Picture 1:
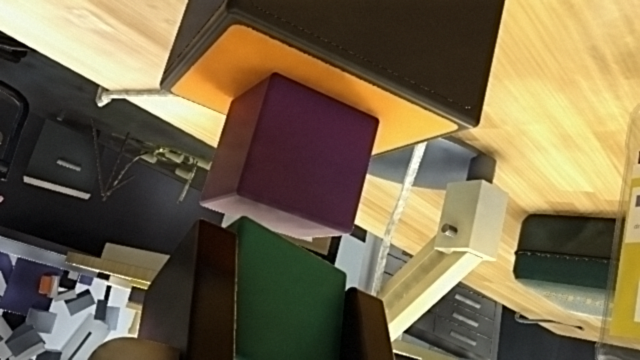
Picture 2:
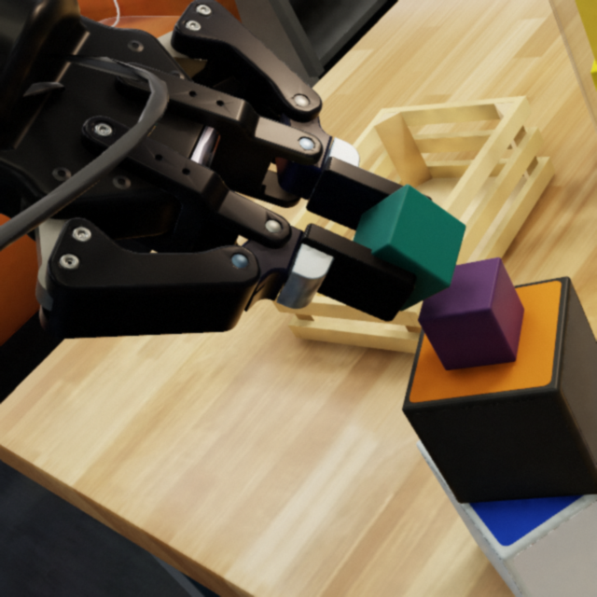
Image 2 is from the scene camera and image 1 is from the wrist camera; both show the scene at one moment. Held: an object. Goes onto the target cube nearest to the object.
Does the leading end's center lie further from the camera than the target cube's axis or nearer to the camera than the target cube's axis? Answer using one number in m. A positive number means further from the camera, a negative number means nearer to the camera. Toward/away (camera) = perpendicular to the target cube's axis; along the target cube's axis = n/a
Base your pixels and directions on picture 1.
-0.0044
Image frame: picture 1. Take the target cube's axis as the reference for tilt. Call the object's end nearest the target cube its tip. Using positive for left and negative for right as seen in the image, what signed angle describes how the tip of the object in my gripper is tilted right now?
4.1°
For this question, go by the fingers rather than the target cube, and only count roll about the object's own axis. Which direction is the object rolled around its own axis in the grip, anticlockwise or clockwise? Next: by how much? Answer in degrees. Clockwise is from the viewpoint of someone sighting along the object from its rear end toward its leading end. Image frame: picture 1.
6.5° clockwise
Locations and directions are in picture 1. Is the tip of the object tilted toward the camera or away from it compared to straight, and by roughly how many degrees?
Away from the camera, 25.9°
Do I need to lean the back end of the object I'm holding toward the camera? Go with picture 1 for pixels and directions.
No.
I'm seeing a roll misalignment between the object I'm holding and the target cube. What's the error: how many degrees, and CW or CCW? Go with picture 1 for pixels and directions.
8.6° CW
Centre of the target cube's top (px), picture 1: (271, 219)
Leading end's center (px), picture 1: (258, 267)
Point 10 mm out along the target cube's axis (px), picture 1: (258, 266)
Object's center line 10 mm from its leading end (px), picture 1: (249, 313)
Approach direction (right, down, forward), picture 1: [0.25, -0.94, 0.25]
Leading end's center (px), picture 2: (434, 269)
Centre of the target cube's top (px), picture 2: (458, 287)
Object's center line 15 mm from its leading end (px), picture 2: (398, 245)
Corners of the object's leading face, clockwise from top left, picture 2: (418, 253), (468, 225), (451, 287), (400, 313)
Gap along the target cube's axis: 0.0105 m
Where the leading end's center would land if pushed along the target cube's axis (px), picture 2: (446, 292)
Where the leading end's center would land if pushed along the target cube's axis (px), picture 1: (272, 215)
